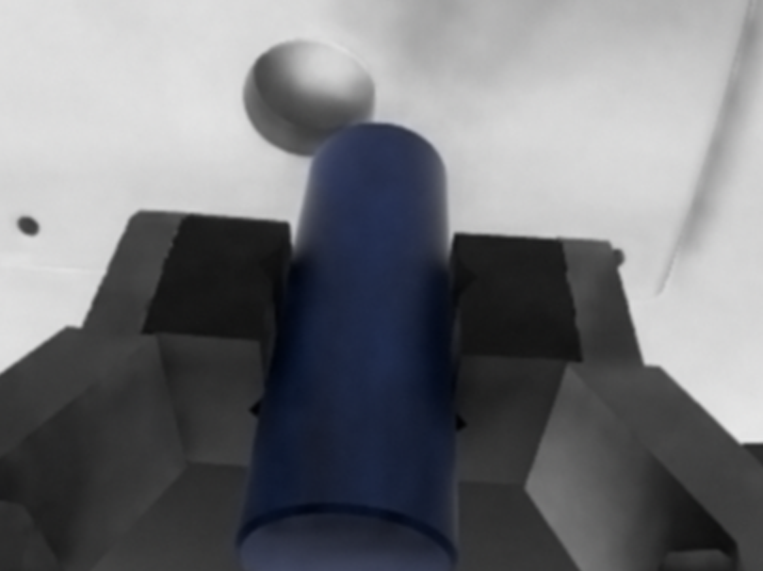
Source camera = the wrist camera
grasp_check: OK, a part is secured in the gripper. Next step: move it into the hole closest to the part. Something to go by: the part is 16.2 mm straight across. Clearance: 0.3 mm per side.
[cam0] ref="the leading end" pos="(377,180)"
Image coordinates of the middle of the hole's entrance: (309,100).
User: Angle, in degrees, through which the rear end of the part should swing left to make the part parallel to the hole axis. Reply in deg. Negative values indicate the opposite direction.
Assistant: -1

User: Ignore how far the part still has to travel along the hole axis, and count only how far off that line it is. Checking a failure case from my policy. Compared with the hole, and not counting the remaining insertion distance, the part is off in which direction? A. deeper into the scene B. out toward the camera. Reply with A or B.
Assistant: A

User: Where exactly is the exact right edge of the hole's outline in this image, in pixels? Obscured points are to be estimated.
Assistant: (376,109)

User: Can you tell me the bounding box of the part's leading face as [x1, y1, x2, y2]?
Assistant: [309, 120, 447, 234]

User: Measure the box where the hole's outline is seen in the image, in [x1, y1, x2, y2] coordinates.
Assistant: [243, 39, 376, 156]

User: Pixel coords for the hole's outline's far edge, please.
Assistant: (303,155)

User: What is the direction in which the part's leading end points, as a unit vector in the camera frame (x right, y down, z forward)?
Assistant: [0.05, -0.62, 0.78]

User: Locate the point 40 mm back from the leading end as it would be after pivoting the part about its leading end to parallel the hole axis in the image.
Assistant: (358,468)

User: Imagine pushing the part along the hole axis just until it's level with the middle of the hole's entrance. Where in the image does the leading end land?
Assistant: (381,125)
